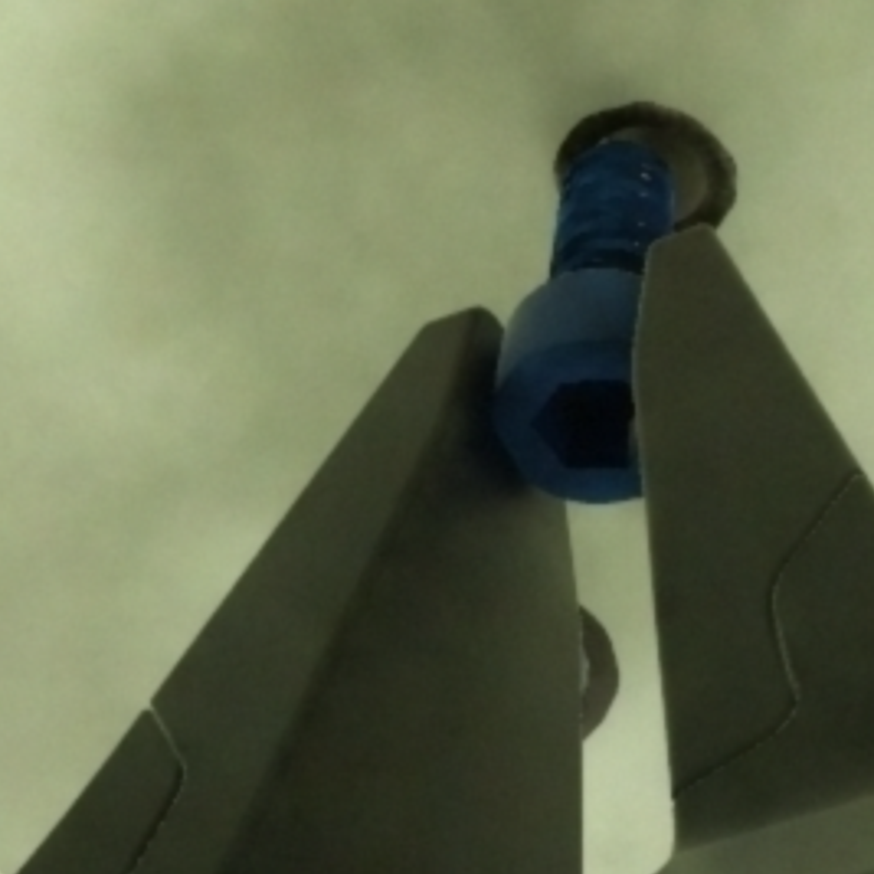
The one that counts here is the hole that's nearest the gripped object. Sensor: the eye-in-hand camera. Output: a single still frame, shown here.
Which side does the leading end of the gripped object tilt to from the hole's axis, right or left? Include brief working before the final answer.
Leading end at [618, 186]
20 mm back along its center line: [602, 349]
If it were straight, that would be at [577, 347]
The difference has a component of 24.6 px right
At about 16.08 px/mm, that's 24.6 / 16.08 = 1.5 mm
Its tail end leans asin(1.5 / 20) = 4° that way, so its leading end points left
Answer: left
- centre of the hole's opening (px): [645, 180]
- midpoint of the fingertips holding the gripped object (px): [588, 337]
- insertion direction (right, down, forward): [0.07, -0.51, 0.86]
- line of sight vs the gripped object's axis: 31°
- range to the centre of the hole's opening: 14.8 cm
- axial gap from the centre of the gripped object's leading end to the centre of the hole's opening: 1.4 mm
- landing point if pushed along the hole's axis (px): [621, 176]
